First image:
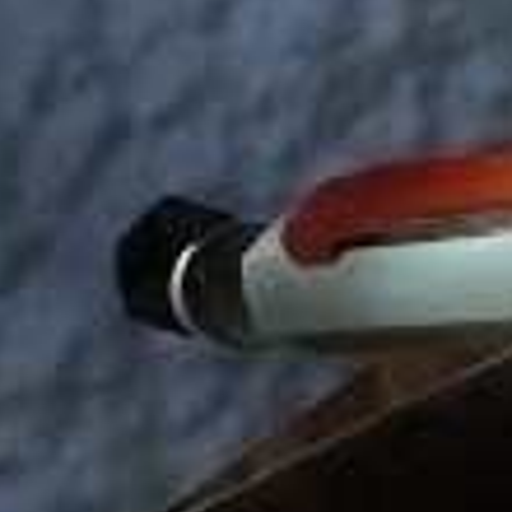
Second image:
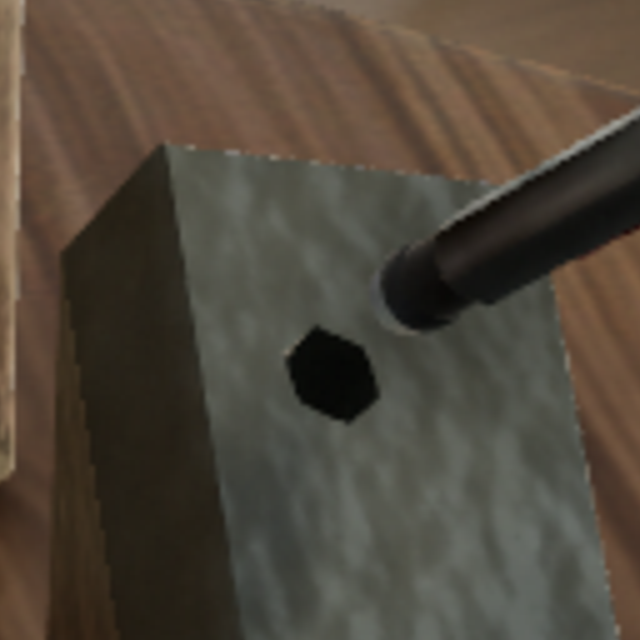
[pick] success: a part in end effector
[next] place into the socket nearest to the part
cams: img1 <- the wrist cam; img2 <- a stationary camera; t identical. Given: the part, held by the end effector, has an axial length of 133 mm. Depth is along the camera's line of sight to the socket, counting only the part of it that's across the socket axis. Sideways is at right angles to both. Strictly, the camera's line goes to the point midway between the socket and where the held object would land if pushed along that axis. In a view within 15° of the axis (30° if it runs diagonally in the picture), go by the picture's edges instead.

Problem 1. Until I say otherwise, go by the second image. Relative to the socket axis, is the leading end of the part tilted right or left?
left
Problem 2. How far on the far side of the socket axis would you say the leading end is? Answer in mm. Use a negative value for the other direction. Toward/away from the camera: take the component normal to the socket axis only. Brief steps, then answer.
The second image: leading end at (396,302), socket at (331,375)
The first image: leading end at (214,289), socket at (180,266)
Let g be the gap along the axis, d the offset away from the second image's camera, and s the offset to the right in the second image
s ≈ -0.5 mm
In the second image it looks 8.3 mm out along the axis: 0.65 g + 0.76 d = 8.3
In the first image it looks 2.5 mm out along the axis: 0.36 g - 0.93 d - 0.08 s = 2.5
Solving: g = 10.9 mm, d = 1.6 mm
=> 1.6
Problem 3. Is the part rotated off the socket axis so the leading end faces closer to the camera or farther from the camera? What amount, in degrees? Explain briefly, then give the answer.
If it were straight, the part would be seen about 42° from end-on
It's seen about 39° from end-on
Its tail end leans 42 - 39 = 3° closer to the camera, so its leading end points farther from the camera
=> 3 degrees farther
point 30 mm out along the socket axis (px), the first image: (355,326)
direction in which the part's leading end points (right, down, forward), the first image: [-0.56, 0.17, 0.81]
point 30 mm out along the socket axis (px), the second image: (499,207)
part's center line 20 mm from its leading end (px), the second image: (529,227)
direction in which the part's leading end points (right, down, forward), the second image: [-0.47, 0.25, 0.85]
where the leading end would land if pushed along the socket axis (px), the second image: (337,361)
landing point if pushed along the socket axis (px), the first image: (155,268)
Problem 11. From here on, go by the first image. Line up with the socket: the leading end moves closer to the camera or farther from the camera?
farther
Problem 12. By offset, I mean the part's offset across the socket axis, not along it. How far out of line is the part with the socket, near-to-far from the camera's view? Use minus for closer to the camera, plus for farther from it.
-1.5 mm
